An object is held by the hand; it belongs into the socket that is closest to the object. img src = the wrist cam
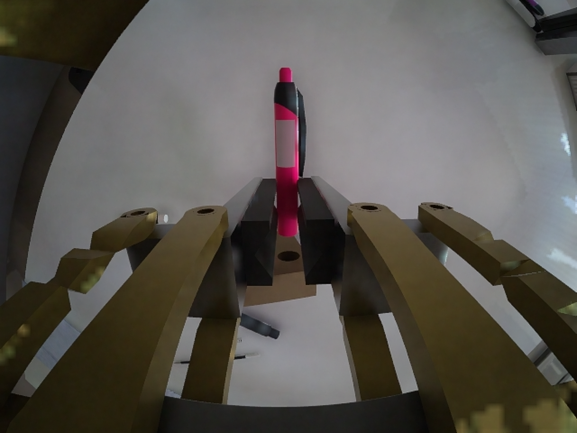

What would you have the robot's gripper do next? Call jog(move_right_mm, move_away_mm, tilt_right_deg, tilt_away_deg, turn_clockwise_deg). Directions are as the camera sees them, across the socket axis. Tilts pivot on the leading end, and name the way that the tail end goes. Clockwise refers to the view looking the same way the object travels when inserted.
jog(0.0, -1.5, -1, 6, 0)

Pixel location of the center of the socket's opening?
[288, 255]

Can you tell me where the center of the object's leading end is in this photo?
[287, 231]

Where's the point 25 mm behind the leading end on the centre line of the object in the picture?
[287, 187]

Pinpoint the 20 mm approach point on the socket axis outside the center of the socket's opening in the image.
[287, 222]

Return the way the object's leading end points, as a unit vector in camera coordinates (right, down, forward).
[0.01, 0.90, 0.43]

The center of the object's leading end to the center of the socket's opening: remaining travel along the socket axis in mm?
13.9 mm

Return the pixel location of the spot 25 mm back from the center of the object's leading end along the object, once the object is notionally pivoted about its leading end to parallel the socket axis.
[286, 186]
